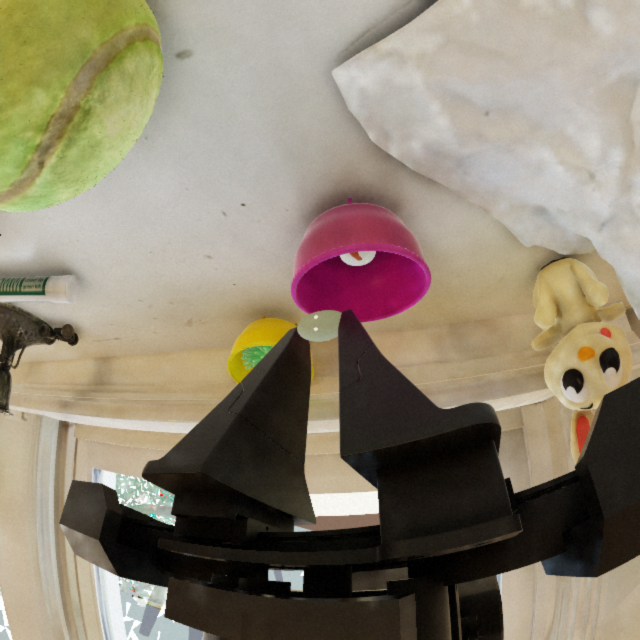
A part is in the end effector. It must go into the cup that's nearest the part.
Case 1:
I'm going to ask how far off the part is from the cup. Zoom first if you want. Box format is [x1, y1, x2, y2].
[80, 140, 460, 520]
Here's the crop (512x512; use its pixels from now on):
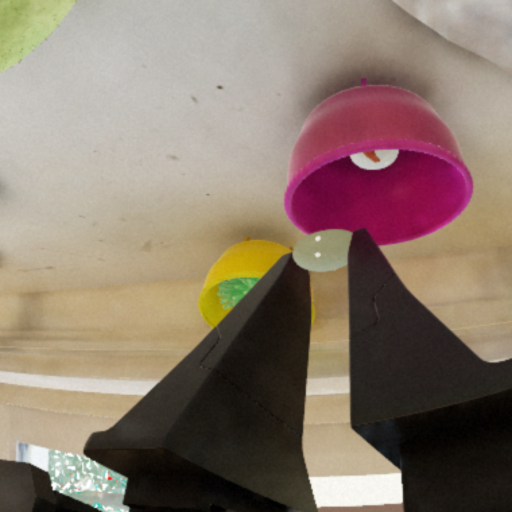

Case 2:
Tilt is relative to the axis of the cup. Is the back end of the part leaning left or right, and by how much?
Right, 7.6°

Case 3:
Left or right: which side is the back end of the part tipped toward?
Right

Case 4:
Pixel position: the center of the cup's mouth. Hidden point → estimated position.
(380, 205)

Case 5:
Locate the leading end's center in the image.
(325, 241)

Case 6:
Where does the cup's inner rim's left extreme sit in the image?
(292, 213)

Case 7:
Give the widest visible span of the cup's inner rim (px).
176

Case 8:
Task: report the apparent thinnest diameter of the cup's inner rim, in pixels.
93

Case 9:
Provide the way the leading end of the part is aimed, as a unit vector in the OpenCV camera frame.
[-0.17, -0.89, 0.41]

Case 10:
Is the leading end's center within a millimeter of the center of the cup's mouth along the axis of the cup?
no

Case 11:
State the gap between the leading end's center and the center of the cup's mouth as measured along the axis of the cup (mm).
11.1

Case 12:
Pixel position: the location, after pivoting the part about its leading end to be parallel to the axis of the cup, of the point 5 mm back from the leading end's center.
(325, 256)

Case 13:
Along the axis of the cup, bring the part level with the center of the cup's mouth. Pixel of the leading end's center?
(323, 208)
